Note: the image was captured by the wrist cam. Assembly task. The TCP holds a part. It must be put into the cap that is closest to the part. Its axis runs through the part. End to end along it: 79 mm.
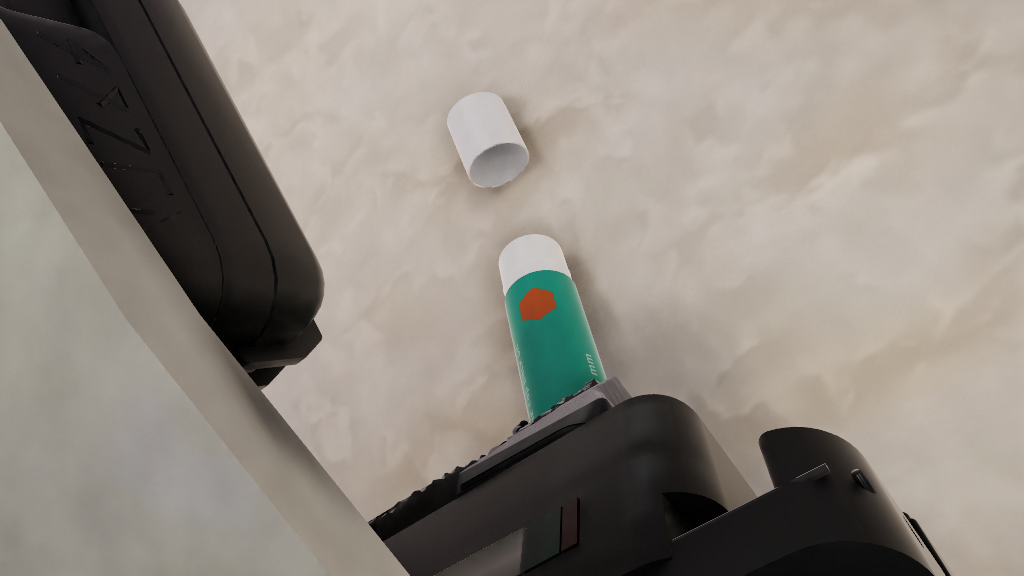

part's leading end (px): [530, 259]
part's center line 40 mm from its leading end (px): [559, 367]
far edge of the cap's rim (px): [506, 182]
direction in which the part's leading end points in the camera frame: [-0.15, -0.66, 0.74]
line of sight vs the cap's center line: 52°
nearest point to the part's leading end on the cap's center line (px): [540, 256]
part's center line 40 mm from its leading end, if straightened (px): [587, 387]
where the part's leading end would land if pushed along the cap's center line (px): [489, 168]
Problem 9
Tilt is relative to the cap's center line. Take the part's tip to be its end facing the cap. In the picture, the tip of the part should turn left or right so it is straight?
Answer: left
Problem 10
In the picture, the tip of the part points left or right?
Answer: right
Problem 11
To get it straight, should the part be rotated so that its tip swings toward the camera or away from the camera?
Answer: Toward the camera
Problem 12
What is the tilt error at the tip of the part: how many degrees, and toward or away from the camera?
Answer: 20° away from the camera
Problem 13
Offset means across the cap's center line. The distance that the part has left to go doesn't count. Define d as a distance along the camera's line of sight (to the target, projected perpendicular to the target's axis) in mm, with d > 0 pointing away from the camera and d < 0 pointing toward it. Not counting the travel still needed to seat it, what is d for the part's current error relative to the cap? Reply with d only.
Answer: -0.7
